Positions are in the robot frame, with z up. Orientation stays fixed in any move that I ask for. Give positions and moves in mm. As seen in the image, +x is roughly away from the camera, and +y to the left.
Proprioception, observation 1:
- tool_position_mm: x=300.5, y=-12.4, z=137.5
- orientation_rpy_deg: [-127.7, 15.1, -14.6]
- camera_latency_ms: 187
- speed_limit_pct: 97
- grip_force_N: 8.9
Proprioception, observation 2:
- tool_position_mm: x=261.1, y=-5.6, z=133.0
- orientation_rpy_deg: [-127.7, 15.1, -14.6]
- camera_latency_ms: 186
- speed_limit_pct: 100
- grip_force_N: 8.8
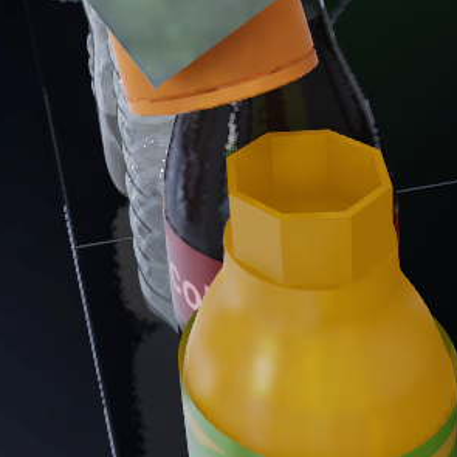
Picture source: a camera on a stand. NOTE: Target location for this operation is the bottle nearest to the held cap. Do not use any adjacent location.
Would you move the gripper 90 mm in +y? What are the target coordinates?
x=261.1, y=84.4, z=133.0
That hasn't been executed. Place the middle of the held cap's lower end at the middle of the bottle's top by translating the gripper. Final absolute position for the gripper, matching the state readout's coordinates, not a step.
x=251.6, y=-17.5, z=121.7
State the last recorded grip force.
8.8 N
